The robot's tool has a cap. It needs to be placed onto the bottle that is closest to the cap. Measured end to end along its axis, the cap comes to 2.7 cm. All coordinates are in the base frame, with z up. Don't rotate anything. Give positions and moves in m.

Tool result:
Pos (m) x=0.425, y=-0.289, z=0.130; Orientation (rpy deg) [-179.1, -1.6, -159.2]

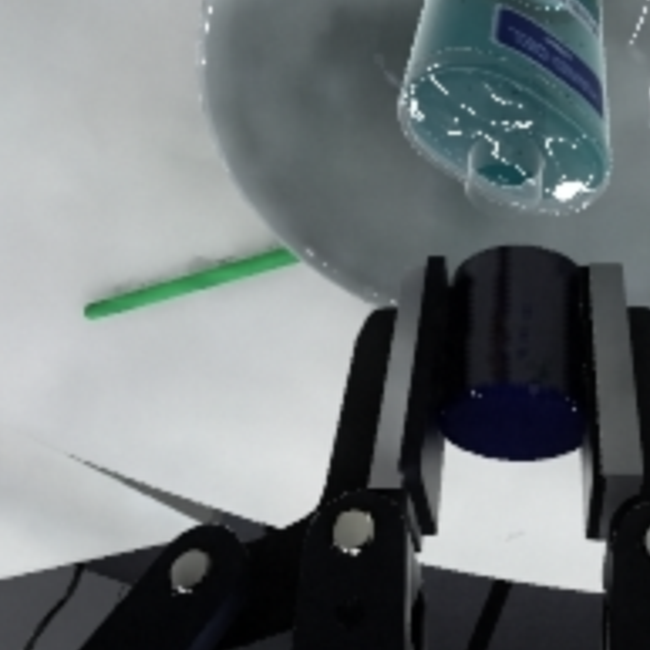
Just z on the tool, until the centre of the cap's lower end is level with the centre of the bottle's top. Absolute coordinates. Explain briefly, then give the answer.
Now at x=0.425, y=-0.289, z=0.130
Move by x=0.000, y=0.000, z=-0.032
x: 0.425 + 0.000 = 0.425
y: -0.289 + 0.000 = -0.289
z: 0.130 - 0.032 = 0.098
So: x=0.425, y=-0.289, z=0.098
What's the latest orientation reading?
[-179.1, -1.6, -159.2]
